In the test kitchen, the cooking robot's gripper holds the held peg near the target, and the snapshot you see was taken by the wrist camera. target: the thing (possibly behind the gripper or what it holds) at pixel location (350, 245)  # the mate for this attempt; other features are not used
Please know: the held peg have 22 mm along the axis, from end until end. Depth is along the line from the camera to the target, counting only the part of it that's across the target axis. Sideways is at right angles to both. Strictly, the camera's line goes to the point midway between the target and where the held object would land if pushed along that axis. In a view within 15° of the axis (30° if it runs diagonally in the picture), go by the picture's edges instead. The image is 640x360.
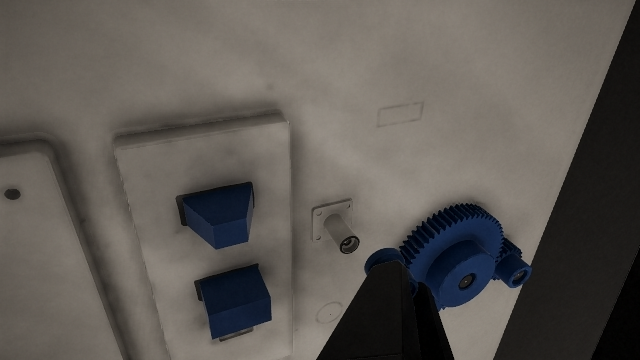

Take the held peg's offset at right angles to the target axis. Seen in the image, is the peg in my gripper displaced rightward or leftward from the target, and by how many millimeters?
Rightward, 5.6 mm

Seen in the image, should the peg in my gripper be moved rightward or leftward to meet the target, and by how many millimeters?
Leftward, 5.6 mm

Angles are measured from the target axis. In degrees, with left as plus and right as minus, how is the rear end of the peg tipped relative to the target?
+7°

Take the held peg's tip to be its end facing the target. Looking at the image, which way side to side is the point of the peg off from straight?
Right

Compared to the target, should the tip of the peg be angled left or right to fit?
Left.
